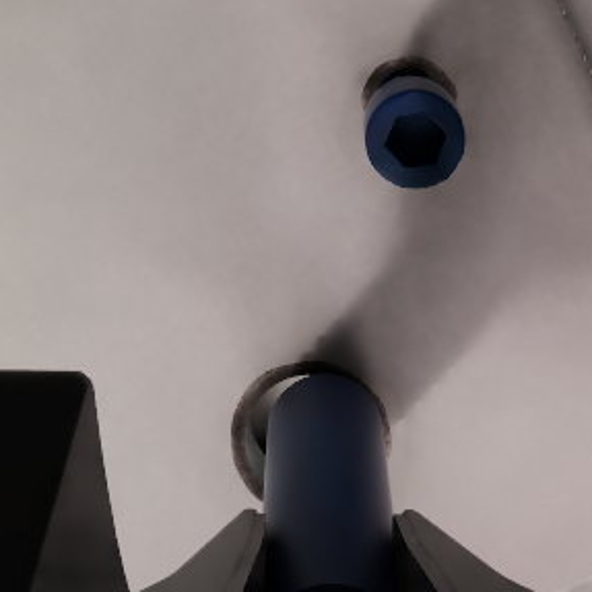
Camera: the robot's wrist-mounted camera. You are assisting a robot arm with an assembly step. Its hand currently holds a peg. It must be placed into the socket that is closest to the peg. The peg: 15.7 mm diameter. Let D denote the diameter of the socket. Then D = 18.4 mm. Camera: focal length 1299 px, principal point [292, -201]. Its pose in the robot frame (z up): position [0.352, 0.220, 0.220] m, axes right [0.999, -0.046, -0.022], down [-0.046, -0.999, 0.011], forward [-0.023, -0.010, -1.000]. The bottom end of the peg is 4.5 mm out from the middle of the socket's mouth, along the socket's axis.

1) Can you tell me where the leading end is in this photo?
[325, 430]
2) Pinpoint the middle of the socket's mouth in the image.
[311, 440]
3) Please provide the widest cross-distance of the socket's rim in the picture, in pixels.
134 px
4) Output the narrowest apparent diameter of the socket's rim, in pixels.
131 px
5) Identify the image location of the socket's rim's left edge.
[244, 439]
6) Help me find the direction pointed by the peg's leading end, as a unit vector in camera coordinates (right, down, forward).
[0.01, 0.01, 1.00]
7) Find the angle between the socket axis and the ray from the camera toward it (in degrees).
27 deg
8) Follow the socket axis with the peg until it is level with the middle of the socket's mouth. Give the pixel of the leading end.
[325, 414]
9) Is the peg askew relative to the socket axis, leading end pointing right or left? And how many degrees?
left, 1 deg
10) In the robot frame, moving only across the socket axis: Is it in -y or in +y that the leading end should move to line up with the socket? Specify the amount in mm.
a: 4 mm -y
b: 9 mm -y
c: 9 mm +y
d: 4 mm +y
a
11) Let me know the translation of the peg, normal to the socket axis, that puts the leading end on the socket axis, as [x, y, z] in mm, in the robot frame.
[-2.1, -3.6, 0.0]
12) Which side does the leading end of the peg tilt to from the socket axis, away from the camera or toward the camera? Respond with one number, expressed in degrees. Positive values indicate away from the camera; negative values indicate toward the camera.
1
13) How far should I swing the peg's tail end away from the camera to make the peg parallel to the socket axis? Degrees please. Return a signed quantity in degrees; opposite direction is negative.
1
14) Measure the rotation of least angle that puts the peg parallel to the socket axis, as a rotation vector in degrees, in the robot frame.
[1, -1, 0]
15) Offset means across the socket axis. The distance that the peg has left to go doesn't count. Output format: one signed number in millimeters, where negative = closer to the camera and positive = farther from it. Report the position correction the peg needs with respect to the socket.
4
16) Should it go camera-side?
No.
